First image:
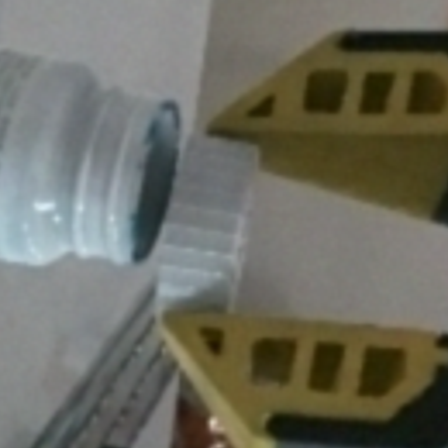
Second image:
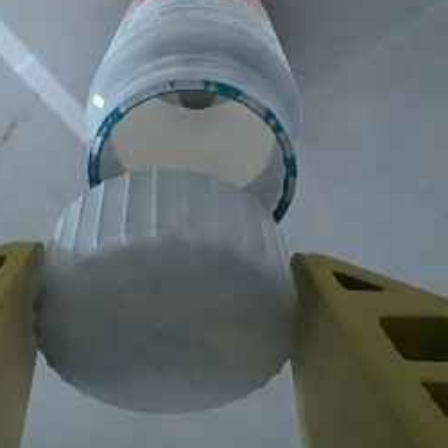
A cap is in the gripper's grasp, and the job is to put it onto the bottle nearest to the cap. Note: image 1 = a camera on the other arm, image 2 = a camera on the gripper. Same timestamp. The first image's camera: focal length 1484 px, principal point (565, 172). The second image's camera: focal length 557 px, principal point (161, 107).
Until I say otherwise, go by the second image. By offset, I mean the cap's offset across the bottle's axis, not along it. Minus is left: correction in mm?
3 mm
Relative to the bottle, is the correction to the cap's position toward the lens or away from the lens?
Toward the lens
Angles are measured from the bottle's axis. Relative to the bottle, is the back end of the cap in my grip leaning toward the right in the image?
Yes
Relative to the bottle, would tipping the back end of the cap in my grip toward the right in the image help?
No
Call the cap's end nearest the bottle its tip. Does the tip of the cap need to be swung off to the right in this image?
Yes.
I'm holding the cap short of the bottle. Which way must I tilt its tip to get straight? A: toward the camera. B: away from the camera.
B
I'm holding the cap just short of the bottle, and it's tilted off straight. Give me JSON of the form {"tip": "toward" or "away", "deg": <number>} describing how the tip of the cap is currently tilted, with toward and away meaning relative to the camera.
{"tip": "toward", "deg": 5}
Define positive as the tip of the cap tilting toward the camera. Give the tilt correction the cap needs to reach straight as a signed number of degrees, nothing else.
-5
